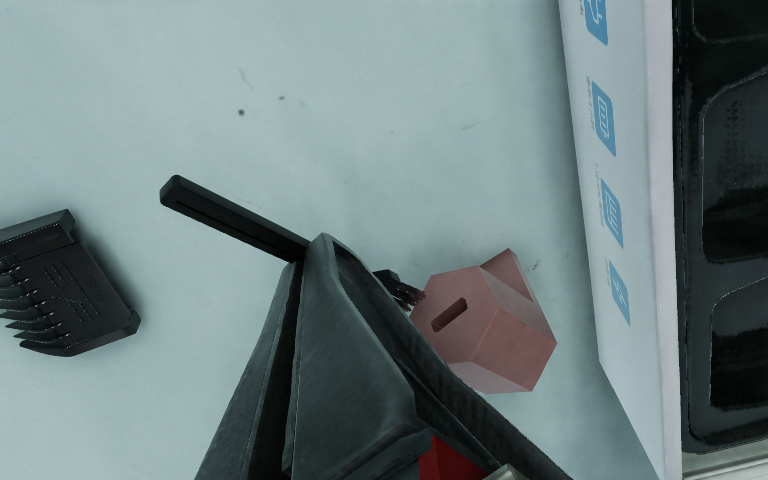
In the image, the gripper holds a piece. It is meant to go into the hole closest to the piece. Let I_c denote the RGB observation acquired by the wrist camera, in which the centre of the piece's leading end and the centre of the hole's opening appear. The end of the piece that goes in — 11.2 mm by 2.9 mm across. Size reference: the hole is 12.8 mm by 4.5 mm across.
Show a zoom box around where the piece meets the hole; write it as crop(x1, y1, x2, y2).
crop(350, 240, 500, 390)
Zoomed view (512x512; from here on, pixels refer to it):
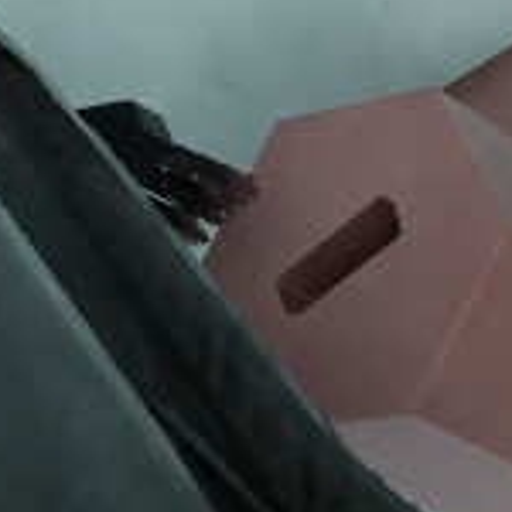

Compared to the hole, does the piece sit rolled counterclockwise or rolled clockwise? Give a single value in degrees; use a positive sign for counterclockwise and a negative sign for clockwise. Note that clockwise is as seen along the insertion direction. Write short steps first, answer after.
Across its leading end, its midline runs from [166, 262] to [263, 186]
Matched to the hole, that would run from [167, 264] to [262, 185]
So it's rolled about 2° clockwise
=> -2

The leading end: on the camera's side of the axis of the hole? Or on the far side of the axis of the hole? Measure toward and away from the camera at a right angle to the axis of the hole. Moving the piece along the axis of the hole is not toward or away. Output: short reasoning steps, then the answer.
Leading end at [214, 225], hole at [338, 256]
Gap along the axis ≈ 5.7 mm
Pushed straight in, it lands at [256, 247]
Its miss has a component of 76.8 px away from the camera
Scale that way ≈ 8.9 px/mm
Offset = 76.8 / 8.9 = 8.6 mm
=> far side

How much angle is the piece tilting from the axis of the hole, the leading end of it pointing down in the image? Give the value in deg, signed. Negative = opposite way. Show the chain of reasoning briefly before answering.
Leading end at [214, 225]
10 mm back along its center line: [137, 188]
If it were straight, that would be at [136, 183]
The difference has a component of 3.4 px down in the image
At about 12.52 px/mm, that's 3.4 / 12.52 = 0.3 mm
Its rear end leans asin(0.3 / 10) = 2° that way, so its leading end points up in the image
=> -2
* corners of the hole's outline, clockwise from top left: [272, 281], [386, 190], [406, 230], [290, 322]
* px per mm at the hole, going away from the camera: 9.2
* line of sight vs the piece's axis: 43°
